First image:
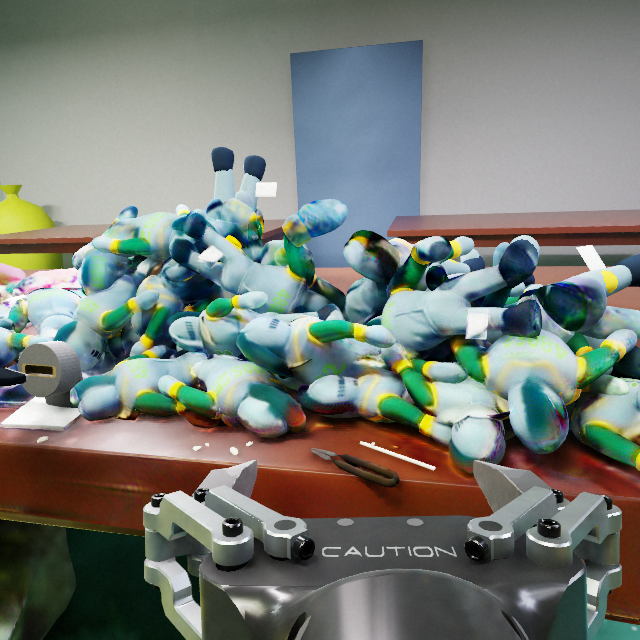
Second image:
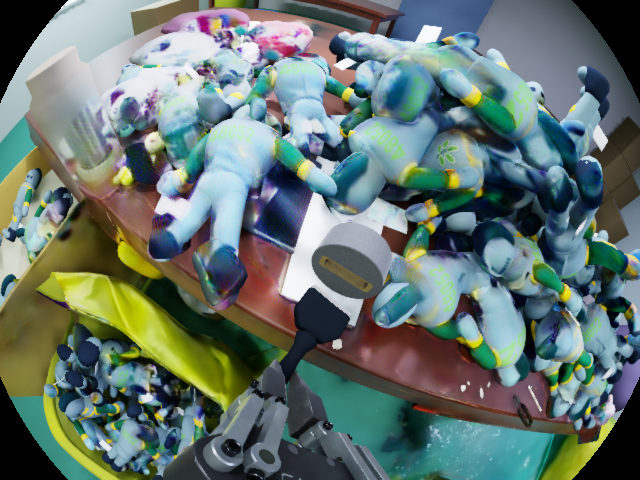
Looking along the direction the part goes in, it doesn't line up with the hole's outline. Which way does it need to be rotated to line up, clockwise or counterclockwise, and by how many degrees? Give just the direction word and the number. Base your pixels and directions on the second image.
counterclockwise 8
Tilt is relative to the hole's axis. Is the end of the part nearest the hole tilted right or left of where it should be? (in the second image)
right
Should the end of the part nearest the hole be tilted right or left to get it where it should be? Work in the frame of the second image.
left
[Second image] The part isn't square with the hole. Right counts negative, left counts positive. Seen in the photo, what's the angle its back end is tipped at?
4°
